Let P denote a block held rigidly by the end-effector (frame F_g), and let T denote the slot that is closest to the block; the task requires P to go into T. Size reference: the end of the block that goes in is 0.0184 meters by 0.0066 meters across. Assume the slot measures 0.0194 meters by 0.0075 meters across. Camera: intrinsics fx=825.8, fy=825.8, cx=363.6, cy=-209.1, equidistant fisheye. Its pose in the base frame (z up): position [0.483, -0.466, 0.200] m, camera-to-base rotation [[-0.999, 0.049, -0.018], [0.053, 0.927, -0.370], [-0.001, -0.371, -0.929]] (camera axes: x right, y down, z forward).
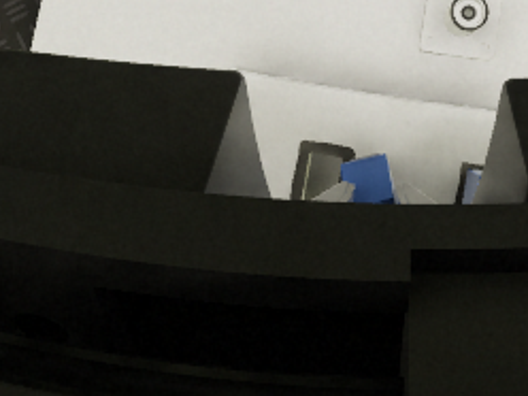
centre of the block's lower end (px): [375, 195]
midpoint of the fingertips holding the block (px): [372, 199]
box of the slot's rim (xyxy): [294, 151, 343, 241]
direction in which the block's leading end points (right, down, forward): [0.01, 0.25, 0.97]

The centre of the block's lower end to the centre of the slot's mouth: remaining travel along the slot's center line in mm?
Hard to tell from nearly end-on: roughly 0 to 11 mm. A look from the side would help.
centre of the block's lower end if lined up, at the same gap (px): [318, 197]
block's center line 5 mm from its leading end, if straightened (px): [375, 197]
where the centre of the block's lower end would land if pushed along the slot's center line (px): [375, 194]

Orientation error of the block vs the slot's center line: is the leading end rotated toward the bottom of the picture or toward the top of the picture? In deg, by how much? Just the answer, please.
up, 7.2 degrees

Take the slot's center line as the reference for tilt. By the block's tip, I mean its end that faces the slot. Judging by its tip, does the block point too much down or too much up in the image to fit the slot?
up

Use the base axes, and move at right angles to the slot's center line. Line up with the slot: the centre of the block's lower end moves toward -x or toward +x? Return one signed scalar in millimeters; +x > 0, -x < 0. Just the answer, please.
12.2

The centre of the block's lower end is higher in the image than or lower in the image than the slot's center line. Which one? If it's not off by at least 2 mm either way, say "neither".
neither

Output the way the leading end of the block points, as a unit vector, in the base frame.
[-0.01, -0.12, -0.99]

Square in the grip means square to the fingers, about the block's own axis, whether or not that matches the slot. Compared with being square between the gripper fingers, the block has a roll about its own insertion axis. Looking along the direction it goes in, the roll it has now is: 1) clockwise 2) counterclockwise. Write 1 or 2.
2

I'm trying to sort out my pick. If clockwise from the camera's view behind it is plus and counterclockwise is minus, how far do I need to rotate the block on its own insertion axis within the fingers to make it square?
15.3°

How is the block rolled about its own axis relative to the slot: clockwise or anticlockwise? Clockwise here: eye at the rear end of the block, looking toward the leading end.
anticlockwise

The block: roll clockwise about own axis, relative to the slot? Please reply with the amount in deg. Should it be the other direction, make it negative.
-23.0

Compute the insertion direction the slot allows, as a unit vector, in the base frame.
[0.00, 0.00, -1.00]

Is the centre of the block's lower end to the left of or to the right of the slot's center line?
right

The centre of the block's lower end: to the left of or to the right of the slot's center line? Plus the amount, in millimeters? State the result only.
right, 12.2 mm
